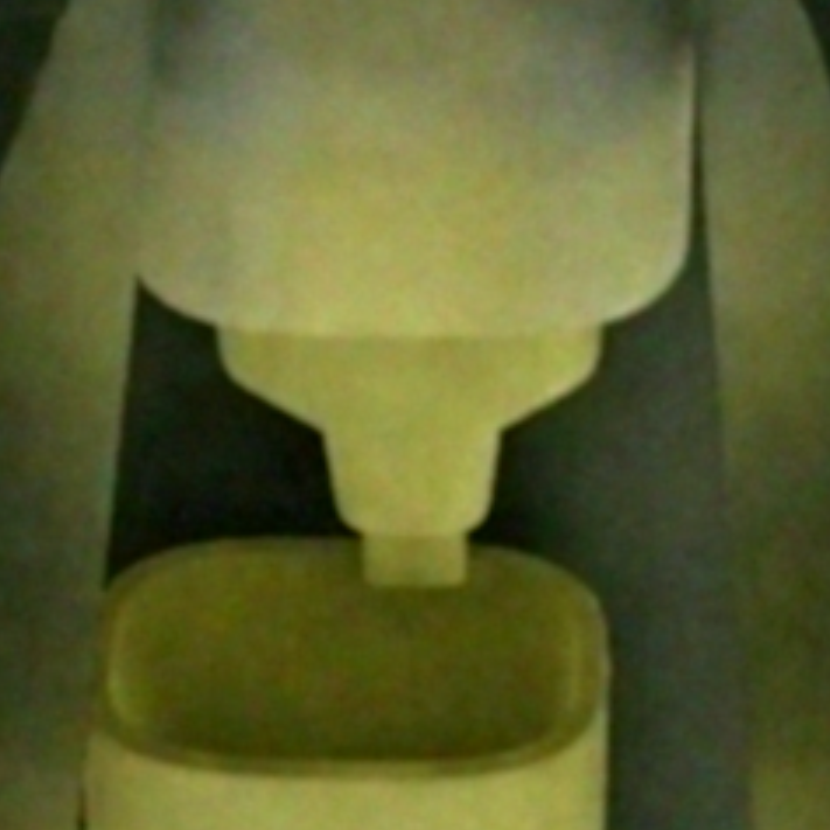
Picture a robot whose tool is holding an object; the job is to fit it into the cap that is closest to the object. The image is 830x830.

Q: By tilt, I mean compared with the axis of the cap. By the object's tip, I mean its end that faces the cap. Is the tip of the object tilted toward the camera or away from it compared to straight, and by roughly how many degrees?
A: Away from the camera, 8°
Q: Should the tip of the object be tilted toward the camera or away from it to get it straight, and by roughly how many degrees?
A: Toward the camera, 8°
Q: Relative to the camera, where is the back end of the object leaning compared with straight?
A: Toward the camera
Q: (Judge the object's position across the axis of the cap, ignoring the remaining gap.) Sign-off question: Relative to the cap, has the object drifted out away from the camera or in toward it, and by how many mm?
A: Out away from the camera, 2 mm
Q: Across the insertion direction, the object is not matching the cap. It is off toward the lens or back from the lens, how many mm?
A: Back from the lens, 2 mm.
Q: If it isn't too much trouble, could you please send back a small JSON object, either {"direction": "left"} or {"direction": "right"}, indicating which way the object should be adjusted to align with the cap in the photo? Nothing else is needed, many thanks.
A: {"direction": "left"}
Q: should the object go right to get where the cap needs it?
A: no
